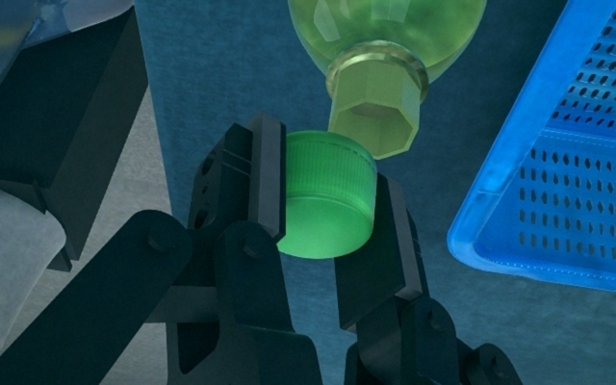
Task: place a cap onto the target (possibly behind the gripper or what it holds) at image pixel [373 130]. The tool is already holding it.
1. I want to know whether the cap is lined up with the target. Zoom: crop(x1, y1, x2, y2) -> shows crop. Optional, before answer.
crop(190, 0, 500, 310)
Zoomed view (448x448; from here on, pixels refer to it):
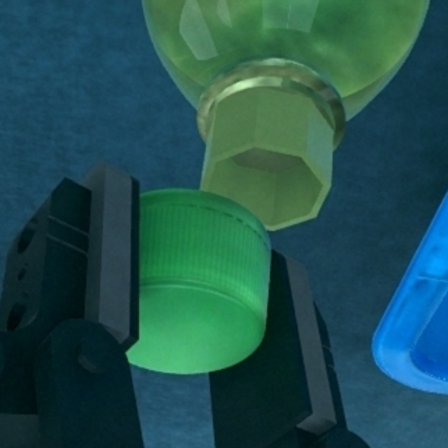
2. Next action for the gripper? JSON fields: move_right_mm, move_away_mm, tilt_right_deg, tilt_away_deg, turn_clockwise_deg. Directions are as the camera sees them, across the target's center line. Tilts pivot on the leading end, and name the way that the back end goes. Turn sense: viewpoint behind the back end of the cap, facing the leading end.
{"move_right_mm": 13.6, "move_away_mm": 3.3, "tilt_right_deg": -3, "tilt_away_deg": 0, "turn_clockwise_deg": 0}
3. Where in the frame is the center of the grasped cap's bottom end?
[183, 245]
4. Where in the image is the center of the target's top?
[265, 188]
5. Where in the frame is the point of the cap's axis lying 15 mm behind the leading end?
[177, 315]
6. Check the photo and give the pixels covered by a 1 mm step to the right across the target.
5.3
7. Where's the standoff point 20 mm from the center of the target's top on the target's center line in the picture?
[257, 271]
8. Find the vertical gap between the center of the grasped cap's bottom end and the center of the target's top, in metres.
0.0187 m
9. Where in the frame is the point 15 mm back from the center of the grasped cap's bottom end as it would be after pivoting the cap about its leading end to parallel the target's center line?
[172, 315]
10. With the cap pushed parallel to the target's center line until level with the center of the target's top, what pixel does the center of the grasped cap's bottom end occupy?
[195, 168]
